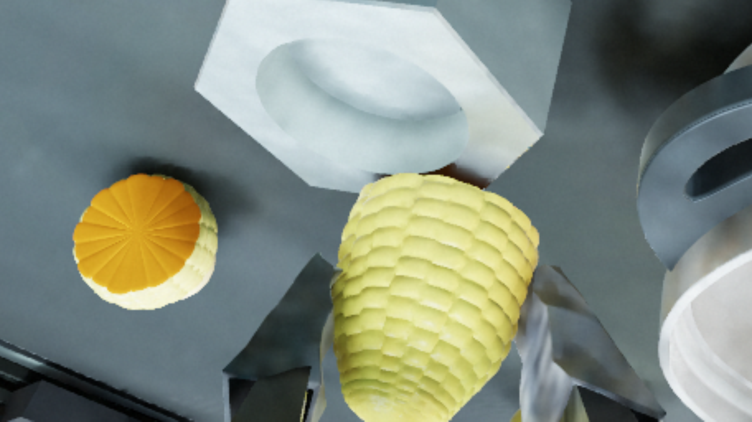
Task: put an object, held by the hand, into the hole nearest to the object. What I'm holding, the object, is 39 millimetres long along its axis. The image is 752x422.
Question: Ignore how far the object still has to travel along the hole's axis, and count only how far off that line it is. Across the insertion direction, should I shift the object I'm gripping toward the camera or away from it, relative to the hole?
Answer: I should shift it toward the camera.
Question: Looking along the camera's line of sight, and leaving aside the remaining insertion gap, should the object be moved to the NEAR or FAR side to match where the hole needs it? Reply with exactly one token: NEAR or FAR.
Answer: NEAR
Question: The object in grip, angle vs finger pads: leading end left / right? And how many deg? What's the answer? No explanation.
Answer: Right, 13°
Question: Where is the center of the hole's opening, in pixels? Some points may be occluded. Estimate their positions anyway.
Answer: [362, 112]
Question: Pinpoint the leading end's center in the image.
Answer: [447, 224]
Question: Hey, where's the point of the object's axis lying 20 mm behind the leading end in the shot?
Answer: [421, 320]
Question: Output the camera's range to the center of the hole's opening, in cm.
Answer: 15.2 cm
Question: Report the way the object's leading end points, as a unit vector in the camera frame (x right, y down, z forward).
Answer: [0.19, -0.75, 0.64]
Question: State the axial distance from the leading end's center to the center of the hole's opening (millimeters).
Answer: 3.9 mm
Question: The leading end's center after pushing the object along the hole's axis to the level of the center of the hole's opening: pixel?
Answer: [452, 207]
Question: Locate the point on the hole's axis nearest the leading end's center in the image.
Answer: [355, 130]
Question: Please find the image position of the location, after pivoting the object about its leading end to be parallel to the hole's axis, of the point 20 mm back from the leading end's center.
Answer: [420, 320]
